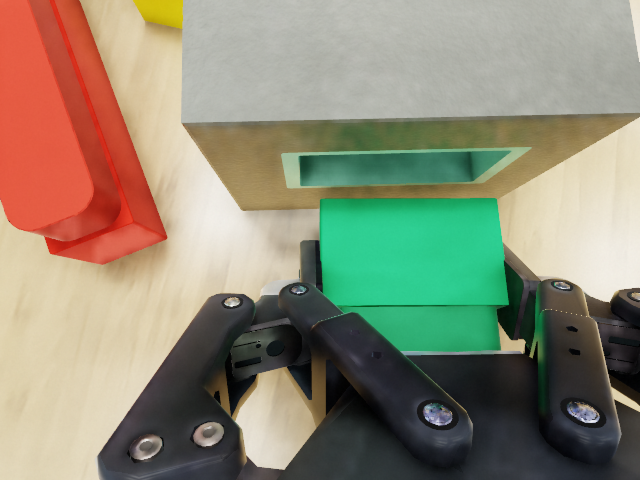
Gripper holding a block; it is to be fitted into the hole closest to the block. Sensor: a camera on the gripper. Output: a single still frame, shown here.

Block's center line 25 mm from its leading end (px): (404, 276)
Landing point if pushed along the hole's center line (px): (399, 190)
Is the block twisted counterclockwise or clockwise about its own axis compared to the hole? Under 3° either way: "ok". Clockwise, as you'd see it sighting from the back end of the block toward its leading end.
ok
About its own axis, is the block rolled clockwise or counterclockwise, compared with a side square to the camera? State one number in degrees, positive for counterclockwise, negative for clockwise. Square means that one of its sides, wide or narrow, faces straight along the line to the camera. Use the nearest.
-12
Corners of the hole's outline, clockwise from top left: (298, 155), (513, 150), (472, 181), (300, 186)
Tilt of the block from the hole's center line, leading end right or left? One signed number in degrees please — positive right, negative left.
0
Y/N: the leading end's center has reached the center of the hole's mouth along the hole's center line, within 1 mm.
No
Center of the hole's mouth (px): (395, 170)
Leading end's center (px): (400, 212)
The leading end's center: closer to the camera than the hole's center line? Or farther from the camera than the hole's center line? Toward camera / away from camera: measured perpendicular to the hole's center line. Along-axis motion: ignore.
Farther
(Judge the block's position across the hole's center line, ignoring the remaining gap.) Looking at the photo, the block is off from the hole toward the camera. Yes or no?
No
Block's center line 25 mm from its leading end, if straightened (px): (404, 277)
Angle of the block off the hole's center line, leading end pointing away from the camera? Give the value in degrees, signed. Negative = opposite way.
7
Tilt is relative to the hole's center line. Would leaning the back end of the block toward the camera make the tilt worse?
Yes
